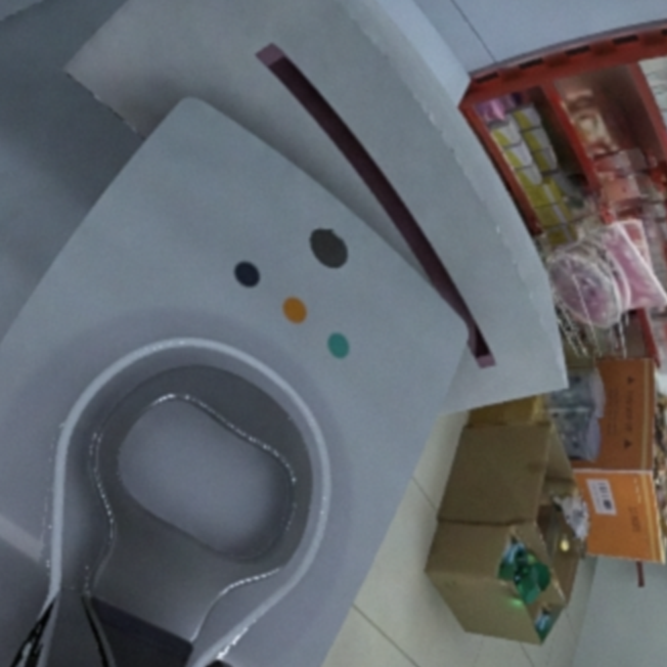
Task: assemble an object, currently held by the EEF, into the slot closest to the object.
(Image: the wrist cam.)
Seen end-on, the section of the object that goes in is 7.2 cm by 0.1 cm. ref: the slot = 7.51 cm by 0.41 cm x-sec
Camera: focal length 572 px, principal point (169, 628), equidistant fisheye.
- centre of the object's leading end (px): (348, 210)
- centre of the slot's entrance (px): (401, 216)
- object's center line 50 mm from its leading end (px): (234, 422)
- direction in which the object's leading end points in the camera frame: [0.45, -0.89, -0.05]
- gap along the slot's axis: 0.0050 m
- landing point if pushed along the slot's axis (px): (352, 200)
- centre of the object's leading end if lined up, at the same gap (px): (399, 226)
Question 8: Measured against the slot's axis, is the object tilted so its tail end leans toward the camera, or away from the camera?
away
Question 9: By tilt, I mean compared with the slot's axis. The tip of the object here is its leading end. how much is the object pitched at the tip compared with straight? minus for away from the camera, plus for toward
+20°
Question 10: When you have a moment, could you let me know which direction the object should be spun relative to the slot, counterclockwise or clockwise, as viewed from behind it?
Clockwise
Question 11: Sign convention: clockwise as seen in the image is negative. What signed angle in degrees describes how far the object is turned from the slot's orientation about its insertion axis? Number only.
11
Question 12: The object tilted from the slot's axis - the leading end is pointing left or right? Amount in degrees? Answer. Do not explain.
right, 9 degrees
